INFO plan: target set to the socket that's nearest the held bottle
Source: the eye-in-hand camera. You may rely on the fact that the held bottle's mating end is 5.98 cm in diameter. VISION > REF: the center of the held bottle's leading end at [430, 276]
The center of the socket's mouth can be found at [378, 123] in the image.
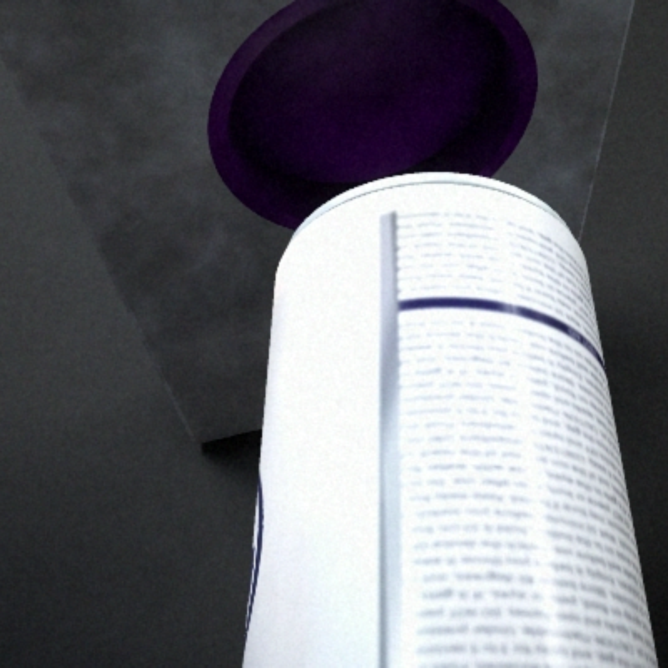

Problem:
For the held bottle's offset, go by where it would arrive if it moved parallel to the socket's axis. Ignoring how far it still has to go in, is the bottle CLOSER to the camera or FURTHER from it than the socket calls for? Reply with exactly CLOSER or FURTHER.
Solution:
FURTHER

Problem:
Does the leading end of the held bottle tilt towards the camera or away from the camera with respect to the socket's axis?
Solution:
away

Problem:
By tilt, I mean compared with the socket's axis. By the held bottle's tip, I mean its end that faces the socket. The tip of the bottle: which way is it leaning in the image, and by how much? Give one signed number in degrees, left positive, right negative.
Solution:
-13°
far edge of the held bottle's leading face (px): [456, 356]
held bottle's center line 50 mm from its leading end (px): [441, 515]
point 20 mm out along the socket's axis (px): [401, 191]
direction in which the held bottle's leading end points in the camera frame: [-0.03, -0.82, 0.58]
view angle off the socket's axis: 44 degrees
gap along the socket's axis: 0.038 m
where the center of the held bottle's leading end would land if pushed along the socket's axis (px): [385, 144]
